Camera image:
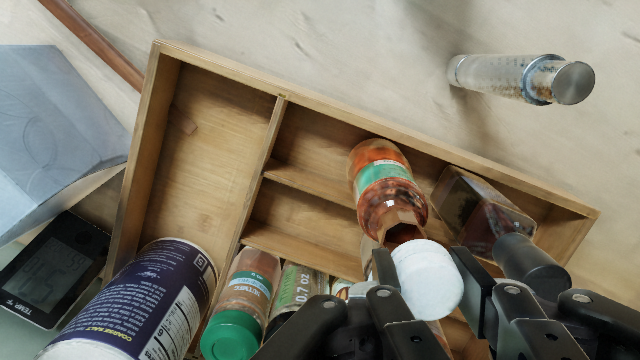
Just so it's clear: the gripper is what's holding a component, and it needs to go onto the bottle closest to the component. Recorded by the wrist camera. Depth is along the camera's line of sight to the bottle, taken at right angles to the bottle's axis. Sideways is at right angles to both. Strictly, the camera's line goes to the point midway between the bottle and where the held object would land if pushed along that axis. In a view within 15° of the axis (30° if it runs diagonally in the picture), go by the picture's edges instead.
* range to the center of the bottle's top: 20.1 cm
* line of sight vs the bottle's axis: 29.5 degrees
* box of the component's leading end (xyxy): [385, 238, 451, 296]
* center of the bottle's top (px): (403, 240)

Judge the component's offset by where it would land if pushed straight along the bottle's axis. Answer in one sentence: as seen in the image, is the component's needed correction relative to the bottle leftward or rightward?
Its needed correction is leftward.

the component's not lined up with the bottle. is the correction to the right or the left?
to the left
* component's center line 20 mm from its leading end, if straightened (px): (429, 295)
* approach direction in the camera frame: [0.03, -0.32, 0.95]
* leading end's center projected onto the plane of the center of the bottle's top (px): (407, 239)
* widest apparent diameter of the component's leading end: 67 px
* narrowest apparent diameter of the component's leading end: 57 px
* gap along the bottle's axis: 27.2 mm
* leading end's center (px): (418, 268)
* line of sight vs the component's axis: 33.0 degrees
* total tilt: 0.9 degrees
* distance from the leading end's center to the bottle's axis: 2.0 mm
